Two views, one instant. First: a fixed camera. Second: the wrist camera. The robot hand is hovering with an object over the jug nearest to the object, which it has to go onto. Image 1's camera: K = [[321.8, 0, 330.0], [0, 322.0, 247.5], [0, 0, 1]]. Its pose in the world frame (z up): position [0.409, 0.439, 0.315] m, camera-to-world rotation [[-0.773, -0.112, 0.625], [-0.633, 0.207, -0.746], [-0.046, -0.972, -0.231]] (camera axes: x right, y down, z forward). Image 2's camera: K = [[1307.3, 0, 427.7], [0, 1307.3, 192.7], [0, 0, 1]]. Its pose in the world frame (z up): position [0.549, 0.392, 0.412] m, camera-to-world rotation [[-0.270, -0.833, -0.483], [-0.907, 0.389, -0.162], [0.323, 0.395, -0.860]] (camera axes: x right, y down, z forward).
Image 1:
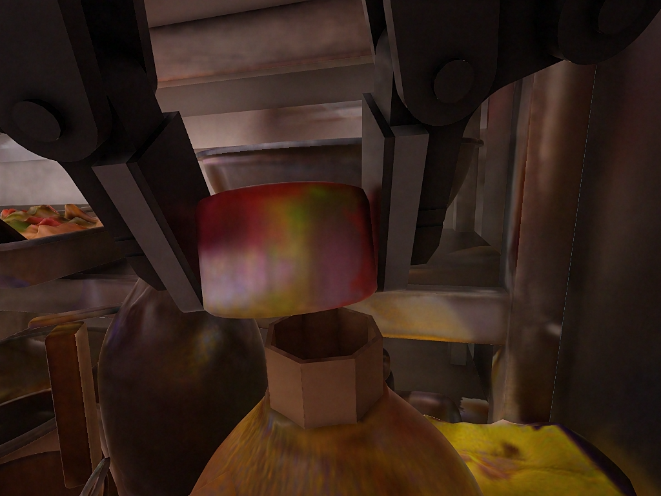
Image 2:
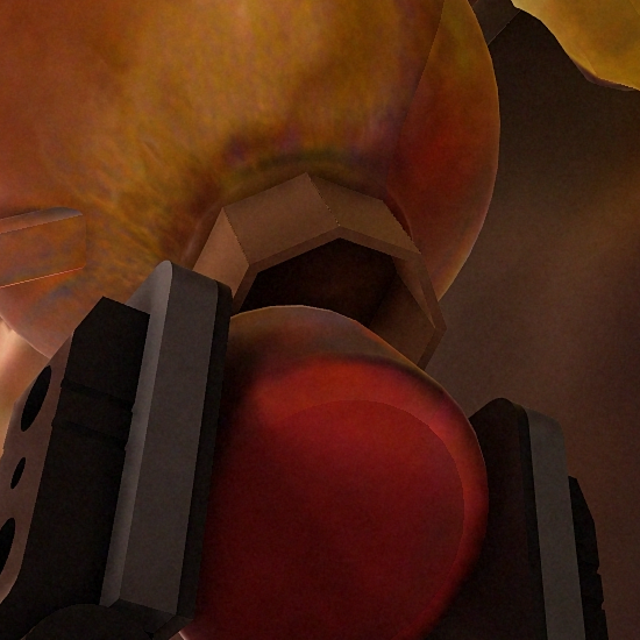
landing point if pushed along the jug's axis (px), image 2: (250, 394)
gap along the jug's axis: 13 mm
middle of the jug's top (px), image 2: (332, 338)
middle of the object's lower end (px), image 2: (273, 453)
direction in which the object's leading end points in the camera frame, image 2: [-0.40, -0.19, 0.90]

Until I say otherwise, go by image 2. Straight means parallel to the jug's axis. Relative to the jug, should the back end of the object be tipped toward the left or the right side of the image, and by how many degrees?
Toward the left side, 9 degrees

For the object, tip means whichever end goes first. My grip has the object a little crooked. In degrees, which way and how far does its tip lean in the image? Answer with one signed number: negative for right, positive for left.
9°
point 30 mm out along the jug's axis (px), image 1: (316, 212)

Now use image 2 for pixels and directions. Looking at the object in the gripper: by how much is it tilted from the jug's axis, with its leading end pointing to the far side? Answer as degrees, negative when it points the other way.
+10
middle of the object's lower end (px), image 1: (293, 299)

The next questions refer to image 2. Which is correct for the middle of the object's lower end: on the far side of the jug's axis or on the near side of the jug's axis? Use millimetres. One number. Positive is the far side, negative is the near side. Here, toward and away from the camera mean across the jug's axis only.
+2

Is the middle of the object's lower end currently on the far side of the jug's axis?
yes

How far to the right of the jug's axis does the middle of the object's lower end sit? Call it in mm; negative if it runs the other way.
-12

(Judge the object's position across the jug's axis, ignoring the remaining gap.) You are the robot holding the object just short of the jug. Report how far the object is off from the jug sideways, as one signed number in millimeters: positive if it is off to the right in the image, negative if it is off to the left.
-12 mm
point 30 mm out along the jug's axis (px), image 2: (407, 480)
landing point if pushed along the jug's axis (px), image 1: (297, 353)
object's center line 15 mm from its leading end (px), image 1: (287, 229)
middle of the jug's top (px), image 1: (323, 329)
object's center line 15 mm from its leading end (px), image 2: (316, 506)

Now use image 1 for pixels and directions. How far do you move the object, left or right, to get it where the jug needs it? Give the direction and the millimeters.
6 mm right
